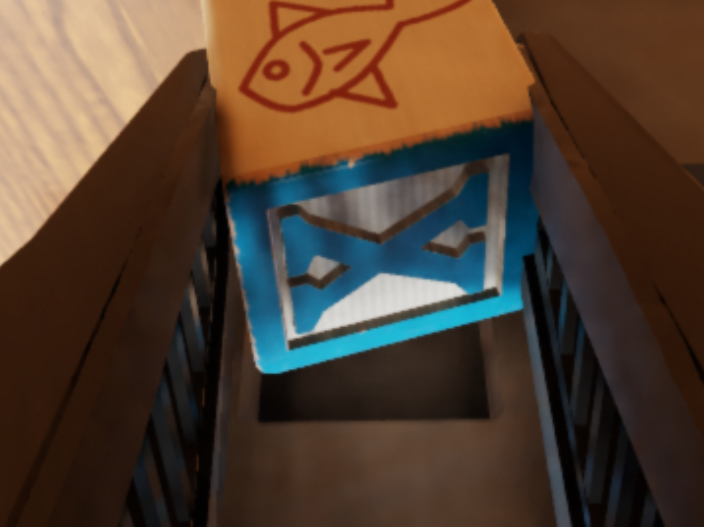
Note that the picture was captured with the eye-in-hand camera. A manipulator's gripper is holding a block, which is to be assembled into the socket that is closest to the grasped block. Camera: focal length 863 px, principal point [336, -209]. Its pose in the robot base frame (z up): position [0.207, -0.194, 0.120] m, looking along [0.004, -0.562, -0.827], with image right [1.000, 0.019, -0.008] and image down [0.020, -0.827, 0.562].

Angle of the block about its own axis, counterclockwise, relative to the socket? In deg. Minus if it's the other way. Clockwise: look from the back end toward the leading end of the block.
13
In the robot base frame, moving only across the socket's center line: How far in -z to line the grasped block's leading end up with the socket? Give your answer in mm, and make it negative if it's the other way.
2
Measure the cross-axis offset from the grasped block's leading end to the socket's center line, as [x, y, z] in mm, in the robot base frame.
[-0.7, -0.1, -2.2]
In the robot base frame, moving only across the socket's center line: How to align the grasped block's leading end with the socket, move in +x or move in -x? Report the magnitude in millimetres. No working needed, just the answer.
-x, 1 mm
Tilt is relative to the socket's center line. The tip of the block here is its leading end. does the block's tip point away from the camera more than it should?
no
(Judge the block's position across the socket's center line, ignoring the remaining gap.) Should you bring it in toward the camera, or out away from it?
Out away from it
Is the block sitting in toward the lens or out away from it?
in
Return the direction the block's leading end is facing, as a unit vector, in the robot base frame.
[0.08, -0.99, 0.08]
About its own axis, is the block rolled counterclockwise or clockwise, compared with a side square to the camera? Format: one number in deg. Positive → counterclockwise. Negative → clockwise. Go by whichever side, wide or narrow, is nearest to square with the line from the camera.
11
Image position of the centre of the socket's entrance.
[367, 282]
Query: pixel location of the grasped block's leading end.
[367, 213]
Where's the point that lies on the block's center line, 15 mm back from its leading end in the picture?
[362, 126]
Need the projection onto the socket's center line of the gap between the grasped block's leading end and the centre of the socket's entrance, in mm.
20 mm
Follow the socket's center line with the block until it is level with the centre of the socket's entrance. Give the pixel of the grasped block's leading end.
[373, 299]
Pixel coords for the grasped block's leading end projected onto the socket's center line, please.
[361, 195]
